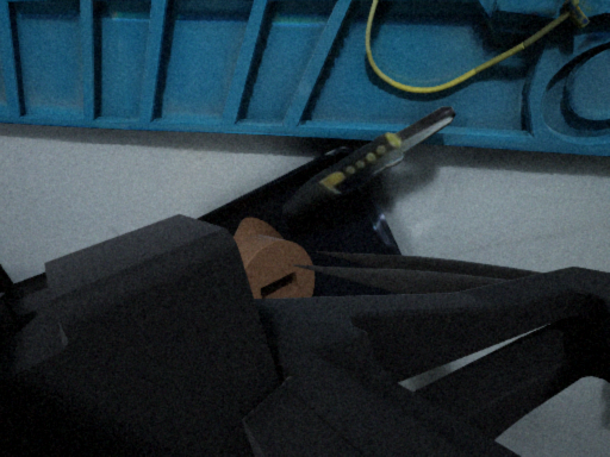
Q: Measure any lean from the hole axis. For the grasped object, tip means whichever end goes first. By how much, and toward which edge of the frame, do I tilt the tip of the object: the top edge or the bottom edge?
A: 5° toward the top edge
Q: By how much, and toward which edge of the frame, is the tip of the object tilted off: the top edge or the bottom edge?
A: 5° toward the bottom edge
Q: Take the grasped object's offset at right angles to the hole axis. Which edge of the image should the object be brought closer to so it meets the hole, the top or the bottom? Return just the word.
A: bottom
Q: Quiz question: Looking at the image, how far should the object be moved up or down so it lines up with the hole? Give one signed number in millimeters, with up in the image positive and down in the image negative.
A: -14.3 mm
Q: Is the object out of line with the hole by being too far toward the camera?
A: Yes
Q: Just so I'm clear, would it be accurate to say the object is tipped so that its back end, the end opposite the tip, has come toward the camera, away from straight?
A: No
